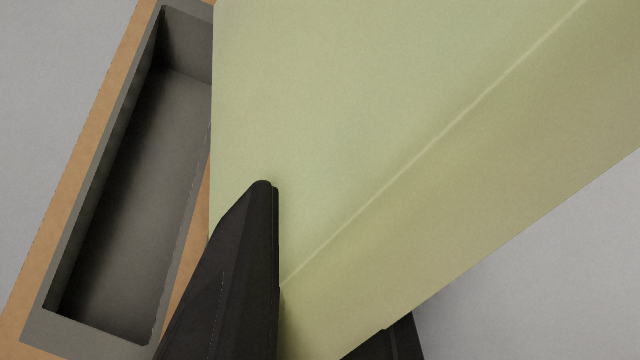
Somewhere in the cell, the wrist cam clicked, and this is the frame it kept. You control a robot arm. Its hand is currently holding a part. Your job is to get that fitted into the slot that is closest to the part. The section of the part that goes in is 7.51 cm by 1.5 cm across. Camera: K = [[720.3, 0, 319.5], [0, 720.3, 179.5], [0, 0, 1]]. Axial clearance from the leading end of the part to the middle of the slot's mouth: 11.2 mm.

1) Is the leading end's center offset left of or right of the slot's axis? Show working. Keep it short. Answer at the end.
Leading end at [249, 165], slot at [156, 144]
Gap along the axis ≈ 11.2 mm
Pushed straight in, it lands at [234, 204]
Its miss has a component of 91.5 px right
Scale that way ≈ 5.74 px/mm
Offset = 91.5 / 5.74 = 15.9 mm
=> Right

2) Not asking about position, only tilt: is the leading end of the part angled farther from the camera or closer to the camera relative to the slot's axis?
Closer

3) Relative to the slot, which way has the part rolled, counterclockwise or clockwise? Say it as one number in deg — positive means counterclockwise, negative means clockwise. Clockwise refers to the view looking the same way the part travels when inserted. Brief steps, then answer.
Across its leading end, its midline runs from [209, 151] to [286, 178]
Matched to the slot, that would run from [210, 146] to [286, 184]
So it's rolled about 10° counterclockwise
=> 10

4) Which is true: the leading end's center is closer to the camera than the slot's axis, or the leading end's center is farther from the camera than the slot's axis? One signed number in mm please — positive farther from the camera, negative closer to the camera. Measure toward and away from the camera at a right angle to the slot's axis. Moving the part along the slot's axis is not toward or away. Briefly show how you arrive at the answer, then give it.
Leading end at [249, 165], slot at [156, 144]
Gap along the axis ≈ 11.2 mm
Pushed straight in, it lands at [234, 204]
Its miss has a component of 36.8 px closer to the camera
Scale that way ≈ 4.39 px/mm
Offset = 36.8 / 4.39 = 8.4 mm
=> -8.4

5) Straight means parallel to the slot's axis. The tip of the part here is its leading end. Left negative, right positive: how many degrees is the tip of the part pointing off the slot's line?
-15°

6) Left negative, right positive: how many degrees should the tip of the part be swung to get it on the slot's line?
15°

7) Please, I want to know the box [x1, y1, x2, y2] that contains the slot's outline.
[44, 4, 232, 346]

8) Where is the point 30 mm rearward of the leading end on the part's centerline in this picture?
[355, 40]

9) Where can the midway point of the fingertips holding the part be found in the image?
[306, 221]

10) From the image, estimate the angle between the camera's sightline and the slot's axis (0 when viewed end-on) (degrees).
41°

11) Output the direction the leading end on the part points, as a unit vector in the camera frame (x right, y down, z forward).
[-0.55, 0.56, 0.62]
